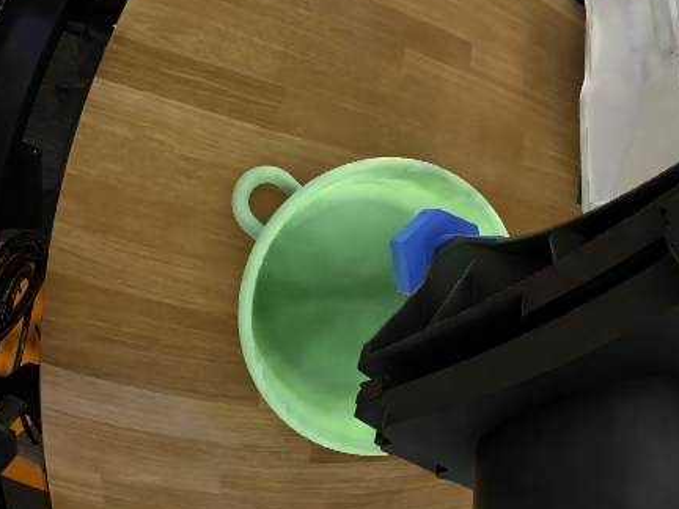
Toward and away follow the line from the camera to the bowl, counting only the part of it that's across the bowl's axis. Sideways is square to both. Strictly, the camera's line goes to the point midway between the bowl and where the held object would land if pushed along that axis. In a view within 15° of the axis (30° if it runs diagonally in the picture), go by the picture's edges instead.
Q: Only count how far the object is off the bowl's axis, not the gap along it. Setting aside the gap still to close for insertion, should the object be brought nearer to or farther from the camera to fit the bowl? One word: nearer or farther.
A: nearer
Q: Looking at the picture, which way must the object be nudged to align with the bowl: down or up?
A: Down
